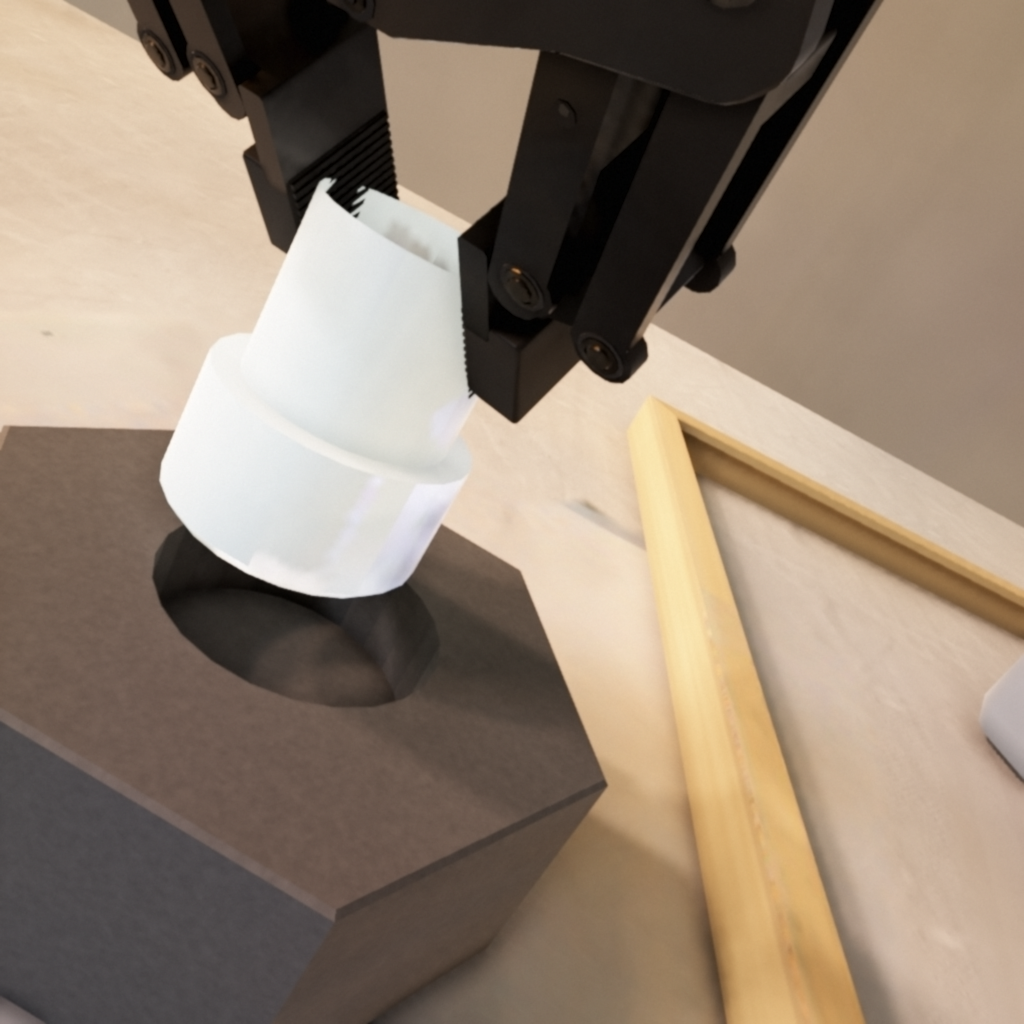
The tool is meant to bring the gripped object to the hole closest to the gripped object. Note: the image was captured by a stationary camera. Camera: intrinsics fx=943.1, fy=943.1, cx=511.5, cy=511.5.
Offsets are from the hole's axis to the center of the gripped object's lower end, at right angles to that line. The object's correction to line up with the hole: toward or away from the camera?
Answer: Toward
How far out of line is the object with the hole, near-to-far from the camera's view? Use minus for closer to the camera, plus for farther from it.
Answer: +4.5 mm
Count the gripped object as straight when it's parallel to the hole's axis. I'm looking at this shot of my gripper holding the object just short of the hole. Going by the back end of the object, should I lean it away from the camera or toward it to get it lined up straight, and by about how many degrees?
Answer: Toward the camera, 2°
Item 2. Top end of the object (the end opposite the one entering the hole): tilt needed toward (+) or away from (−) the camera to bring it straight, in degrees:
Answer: 2°
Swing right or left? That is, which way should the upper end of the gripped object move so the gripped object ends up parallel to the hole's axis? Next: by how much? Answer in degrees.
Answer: Left, 1°
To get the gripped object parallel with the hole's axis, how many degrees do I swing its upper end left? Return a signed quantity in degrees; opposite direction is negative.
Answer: 1
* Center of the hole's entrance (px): (305, 601)
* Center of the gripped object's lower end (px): (289, 523)
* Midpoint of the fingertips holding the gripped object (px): (434, 308)
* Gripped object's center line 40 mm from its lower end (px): (408, 275)
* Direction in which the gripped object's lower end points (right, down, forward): [-0.47, 0.80, 0.37]
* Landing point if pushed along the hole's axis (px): (269, 566)
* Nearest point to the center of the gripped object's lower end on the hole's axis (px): (326, 557)
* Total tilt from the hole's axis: 2°
